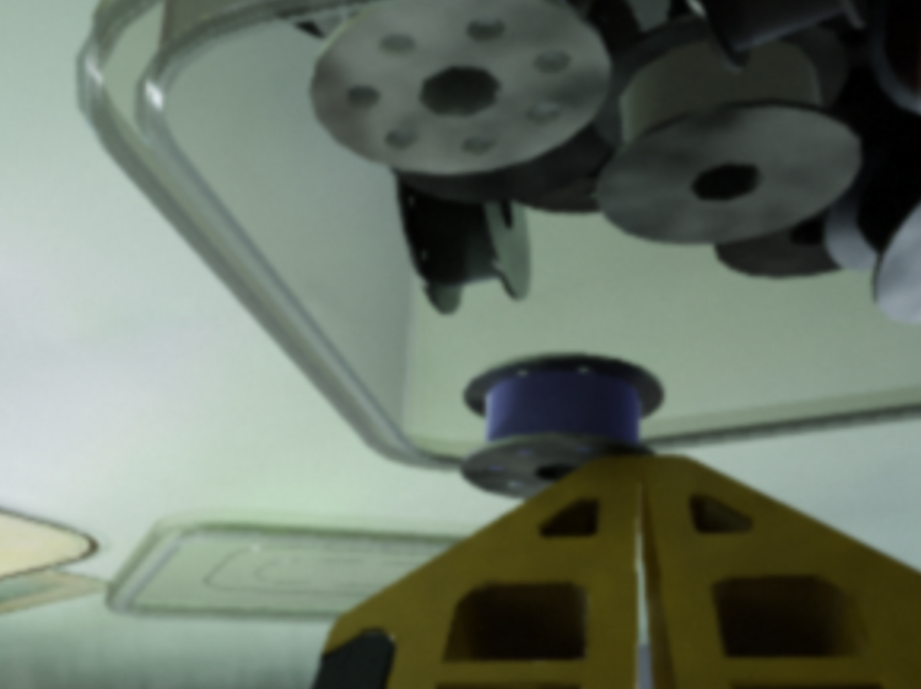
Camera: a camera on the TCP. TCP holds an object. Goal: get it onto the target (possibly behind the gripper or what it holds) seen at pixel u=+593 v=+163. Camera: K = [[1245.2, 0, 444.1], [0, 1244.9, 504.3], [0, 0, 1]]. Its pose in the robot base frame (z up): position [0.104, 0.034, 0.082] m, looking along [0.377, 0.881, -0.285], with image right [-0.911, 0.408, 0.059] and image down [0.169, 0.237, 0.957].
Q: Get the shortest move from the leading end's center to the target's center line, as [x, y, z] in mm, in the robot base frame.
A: [-7.1, -4.7, 0.0]
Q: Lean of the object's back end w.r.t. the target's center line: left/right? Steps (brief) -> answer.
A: Leading end at x=562, y=393
10 mm back along its center line: x=561, y=484
If it were straight, that would be at x=571, y=484
The difference has a component of 9.5 px left
At about 9.83 px/mm, that's 9.5 / 9.83 = 1.0 mm
Its back end leans asin(1.0 / 10) = 6° that way, so its leading end points right
Answer: Left
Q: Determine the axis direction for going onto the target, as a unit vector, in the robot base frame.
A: [0.00, 0.00, -1.00]
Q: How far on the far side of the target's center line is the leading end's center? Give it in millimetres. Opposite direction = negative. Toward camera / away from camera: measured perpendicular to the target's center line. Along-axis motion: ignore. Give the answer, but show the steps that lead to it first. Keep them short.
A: Leading end at x=562, y=393, target at x=593, y=163
Gap along the axis ≈ 22.6 mm
Pushed straight on, it lands at x=545, y=201
Its miss has a component of 31.6 px farther from the camera
Scale that way ≈ 4.89 px/mm
Offset = 31.6 / 4.89 = 6.5 mm
Answer: 6.5
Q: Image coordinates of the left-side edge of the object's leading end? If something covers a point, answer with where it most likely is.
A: x=463, y=395
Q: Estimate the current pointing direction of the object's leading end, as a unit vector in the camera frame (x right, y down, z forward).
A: [0.04, -0.96, 0.29]
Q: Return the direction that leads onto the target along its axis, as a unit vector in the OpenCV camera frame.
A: [-0.06, -0.96, 0.29]
